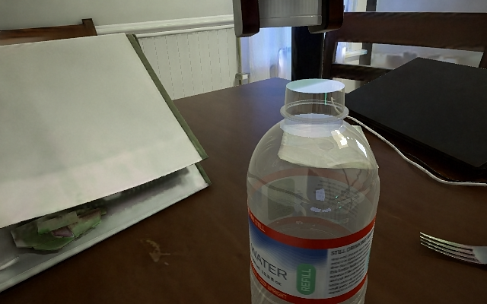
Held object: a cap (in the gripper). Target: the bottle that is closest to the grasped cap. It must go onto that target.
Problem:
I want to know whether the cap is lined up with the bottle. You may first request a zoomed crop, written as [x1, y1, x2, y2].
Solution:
[200, 0, 420, 220]
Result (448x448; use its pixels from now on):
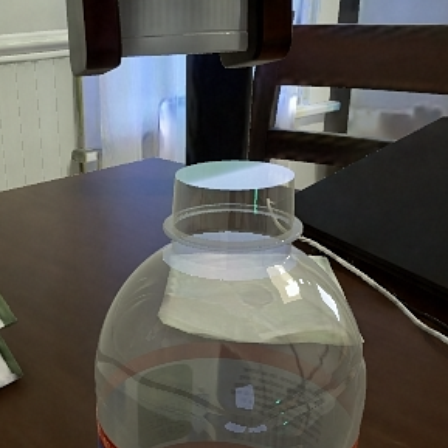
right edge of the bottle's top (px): [295, 173]

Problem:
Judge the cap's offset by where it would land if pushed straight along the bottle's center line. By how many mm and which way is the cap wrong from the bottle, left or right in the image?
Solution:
12.7 mm left

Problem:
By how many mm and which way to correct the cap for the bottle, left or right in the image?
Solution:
12.7 mm right
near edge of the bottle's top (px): [236, 190]
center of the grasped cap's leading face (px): [174, 54]
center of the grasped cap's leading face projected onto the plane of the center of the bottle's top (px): [173, 171]
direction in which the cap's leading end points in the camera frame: [0.05, 0.93, 0.36]
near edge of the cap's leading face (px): [170, 55]

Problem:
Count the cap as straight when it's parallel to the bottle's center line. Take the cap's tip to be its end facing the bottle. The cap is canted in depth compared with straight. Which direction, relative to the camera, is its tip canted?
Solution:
Toward the camera

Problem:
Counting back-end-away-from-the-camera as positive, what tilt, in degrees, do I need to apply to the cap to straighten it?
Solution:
-4.1 degrees

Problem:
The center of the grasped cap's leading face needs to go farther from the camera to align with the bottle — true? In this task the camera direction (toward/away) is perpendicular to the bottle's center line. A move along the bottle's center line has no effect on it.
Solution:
no

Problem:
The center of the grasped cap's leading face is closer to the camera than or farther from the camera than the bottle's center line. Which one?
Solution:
farther
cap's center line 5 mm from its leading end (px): [174, 27]
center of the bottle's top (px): [233, 174]
